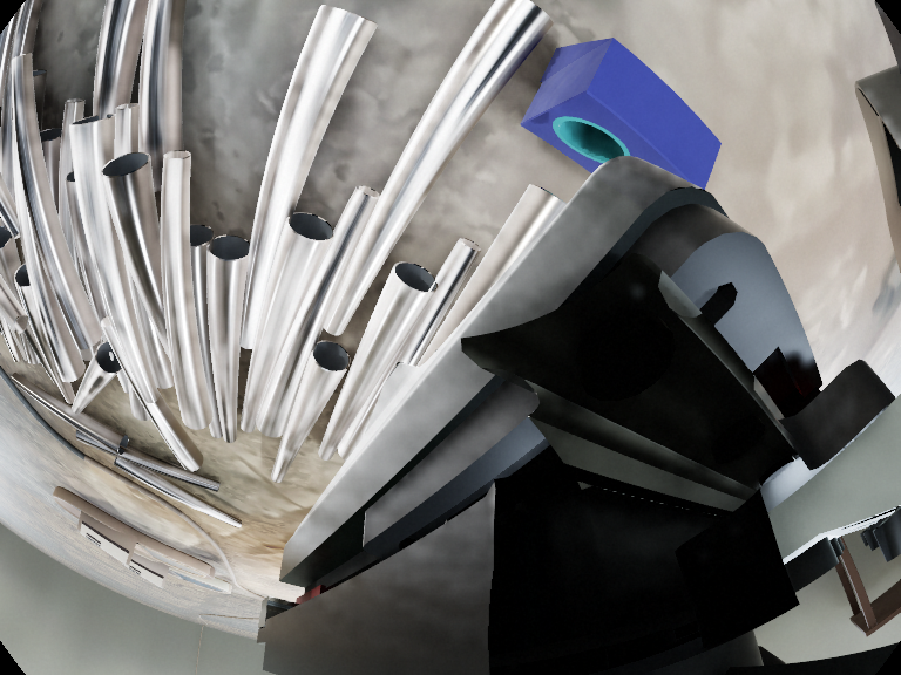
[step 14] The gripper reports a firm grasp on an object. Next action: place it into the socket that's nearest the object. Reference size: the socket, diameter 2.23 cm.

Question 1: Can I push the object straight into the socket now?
No. Tilt the object's rear end 7 degrees right and 6 degrees closer to the camera, pivoting on its leading end. Then slide it straight in.
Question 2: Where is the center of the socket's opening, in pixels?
(591, 142)
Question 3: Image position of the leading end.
(559, 203)
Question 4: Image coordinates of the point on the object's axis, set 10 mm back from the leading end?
(540, 230)
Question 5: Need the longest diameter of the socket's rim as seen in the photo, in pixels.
72 px
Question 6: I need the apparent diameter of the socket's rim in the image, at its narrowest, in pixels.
28 px
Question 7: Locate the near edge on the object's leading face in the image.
(560, 198)
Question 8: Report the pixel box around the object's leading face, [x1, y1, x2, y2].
[530, 183, 587, 223]
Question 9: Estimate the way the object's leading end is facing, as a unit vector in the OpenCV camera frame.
[0.53, -0.78, -0.32]
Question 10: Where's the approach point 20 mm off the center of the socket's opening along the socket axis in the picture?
(565, 194)
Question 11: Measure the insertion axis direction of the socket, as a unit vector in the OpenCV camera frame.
[0.44, -0.87, -0.21]
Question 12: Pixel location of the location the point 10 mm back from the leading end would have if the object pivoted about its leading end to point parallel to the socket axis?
(544, 232)
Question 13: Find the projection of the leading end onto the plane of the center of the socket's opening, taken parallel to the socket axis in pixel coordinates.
(589, 140)
